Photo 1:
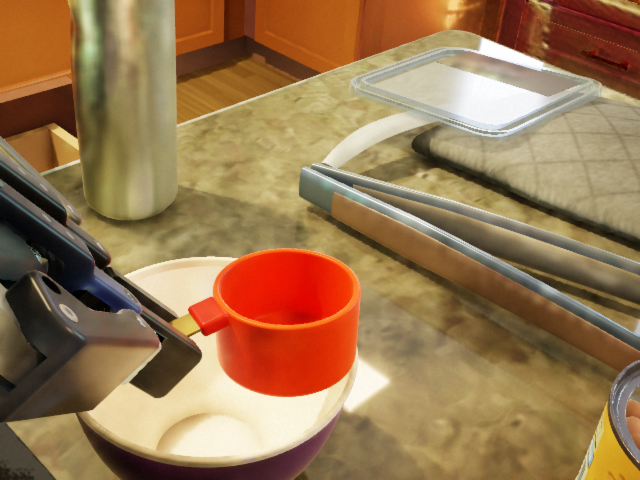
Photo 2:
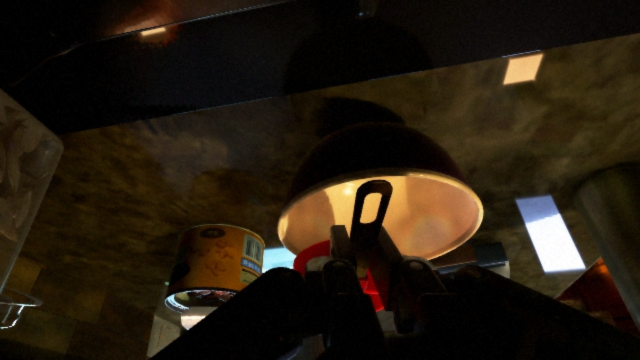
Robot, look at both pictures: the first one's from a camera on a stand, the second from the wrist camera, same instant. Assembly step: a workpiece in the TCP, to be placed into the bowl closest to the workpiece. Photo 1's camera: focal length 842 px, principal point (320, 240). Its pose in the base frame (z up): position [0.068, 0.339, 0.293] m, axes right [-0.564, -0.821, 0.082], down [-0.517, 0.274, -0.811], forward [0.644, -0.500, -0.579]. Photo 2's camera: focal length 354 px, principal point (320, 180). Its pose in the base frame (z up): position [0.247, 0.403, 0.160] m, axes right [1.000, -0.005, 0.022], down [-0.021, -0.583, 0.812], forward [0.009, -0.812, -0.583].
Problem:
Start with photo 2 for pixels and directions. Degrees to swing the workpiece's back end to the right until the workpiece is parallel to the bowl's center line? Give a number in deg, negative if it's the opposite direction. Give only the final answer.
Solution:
-7
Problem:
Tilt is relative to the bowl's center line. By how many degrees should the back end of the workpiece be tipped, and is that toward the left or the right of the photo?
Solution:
7°, toward the left.
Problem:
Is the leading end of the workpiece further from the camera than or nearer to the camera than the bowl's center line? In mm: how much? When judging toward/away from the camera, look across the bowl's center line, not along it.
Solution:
further, 15.9 mm
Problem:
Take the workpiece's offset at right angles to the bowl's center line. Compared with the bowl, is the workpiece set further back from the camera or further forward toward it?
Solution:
Further back
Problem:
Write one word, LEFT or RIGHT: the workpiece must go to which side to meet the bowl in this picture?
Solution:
RIGHT
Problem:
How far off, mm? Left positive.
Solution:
25.7 mm
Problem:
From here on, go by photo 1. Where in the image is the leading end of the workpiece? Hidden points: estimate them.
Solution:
(286, 356)
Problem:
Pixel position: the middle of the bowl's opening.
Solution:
(212, 344)
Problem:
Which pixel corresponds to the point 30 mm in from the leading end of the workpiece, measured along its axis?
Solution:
(287, 289)
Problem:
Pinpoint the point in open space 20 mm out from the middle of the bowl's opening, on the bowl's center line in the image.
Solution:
(212, 304)
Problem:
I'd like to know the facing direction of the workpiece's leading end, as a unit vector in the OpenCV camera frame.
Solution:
[-0.02, 0.87, 0.50]
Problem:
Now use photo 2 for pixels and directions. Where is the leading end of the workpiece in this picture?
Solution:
(335, 254)
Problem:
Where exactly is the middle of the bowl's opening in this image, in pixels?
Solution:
(377, 233)
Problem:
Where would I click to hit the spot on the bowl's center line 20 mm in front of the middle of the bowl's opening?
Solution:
(382, 266)
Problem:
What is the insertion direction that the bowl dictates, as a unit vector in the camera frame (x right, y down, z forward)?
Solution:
[-0.02, -0.81, 0.58]
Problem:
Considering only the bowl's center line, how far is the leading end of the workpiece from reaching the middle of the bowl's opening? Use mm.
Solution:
4.4 mm
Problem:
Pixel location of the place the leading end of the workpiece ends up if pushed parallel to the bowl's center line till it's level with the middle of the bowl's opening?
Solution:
(335, 248)
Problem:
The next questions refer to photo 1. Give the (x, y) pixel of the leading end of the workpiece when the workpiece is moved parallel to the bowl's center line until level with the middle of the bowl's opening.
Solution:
(286, 365)
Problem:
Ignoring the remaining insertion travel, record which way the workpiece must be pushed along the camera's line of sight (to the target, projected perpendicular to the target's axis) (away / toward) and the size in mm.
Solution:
Away, 10.0 mm
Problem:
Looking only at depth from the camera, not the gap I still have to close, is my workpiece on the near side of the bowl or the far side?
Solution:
It's on the near side.
